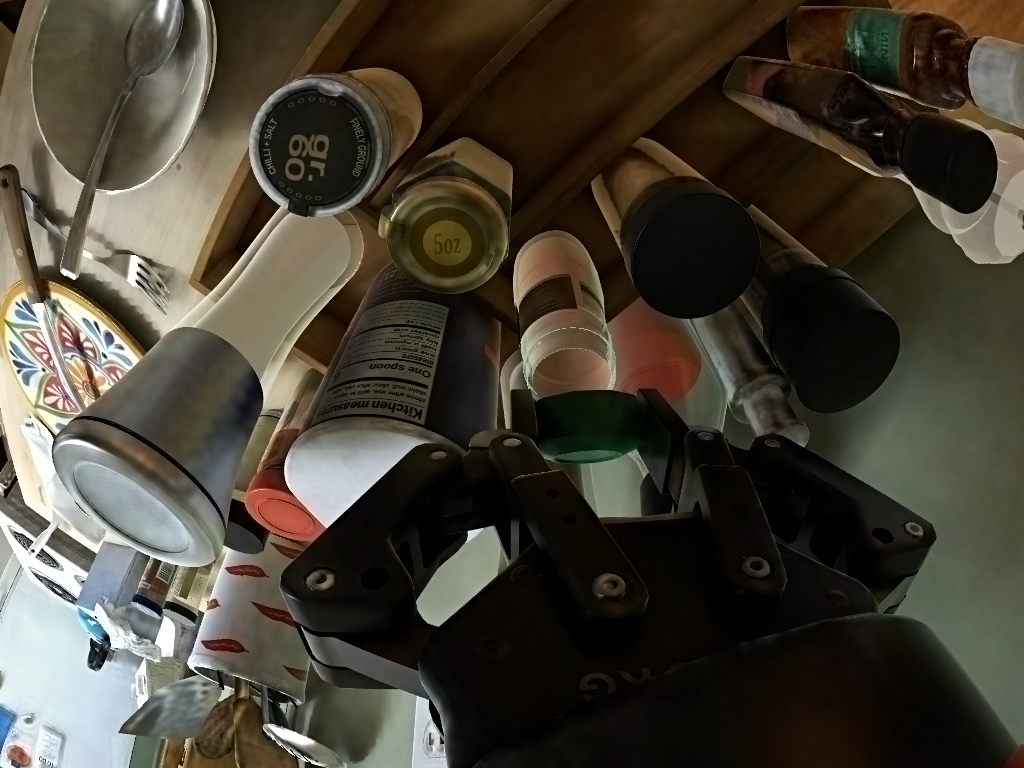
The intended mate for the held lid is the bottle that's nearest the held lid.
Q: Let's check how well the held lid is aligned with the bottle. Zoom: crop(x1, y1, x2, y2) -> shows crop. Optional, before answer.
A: crop(500, 260, 710, 470)
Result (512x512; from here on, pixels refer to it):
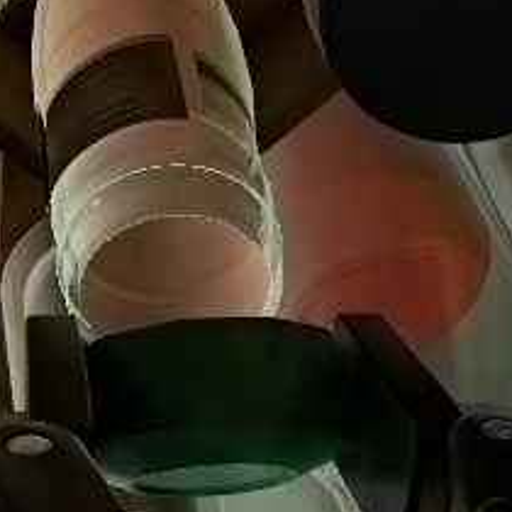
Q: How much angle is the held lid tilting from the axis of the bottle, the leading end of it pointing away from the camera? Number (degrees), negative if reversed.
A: -29.8
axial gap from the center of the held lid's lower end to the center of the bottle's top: 19 mm
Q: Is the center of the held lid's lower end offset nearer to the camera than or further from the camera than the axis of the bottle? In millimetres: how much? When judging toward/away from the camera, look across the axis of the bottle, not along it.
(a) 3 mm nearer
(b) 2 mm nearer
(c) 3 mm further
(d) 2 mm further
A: a
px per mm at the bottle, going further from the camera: 4.8
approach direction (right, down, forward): [0.00, -0.65, 0.76]
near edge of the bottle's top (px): (161, 207)
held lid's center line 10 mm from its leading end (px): (208, 429)
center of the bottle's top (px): (175, 296)
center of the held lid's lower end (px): (203, 361)
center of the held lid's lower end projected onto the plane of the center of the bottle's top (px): (190, 277)
